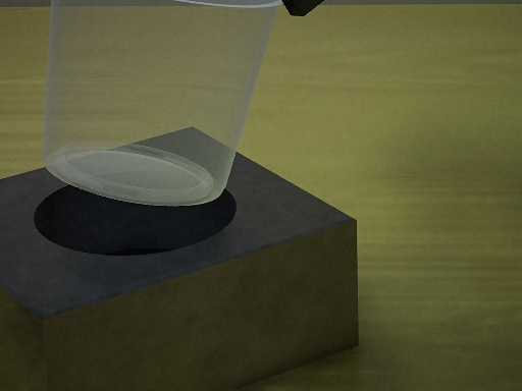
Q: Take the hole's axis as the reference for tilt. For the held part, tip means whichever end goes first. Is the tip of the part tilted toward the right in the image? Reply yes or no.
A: no
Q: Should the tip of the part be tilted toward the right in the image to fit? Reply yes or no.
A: yes
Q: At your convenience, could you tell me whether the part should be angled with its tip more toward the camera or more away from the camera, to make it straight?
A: Away
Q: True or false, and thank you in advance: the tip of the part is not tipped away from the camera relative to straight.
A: True
